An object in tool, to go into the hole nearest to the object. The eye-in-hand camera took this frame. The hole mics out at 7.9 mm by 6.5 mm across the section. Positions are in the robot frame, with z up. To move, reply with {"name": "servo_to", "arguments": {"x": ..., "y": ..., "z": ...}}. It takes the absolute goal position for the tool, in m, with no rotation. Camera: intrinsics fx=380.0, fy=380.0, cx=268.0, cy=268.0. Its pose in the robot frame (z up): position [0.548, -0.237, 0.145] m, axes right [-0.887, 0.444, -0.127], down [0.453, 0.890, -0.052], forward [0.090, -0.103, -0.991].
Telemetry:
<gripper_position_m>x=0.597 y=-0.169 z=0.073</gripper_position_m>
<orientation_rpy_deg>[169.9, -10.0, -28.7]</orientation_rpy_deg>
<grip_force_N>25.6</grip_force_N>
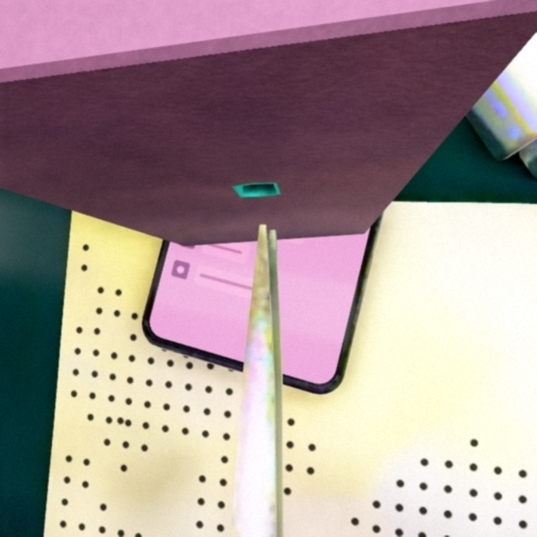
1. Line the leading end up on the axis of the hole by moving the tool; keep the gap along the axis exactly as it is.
{"name": "servo_to", "arguments": {"x": 0.598, "y": -0.169, "z": 0.080}}
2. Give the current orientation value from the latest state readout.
[169.9, -10.0, -28.7]
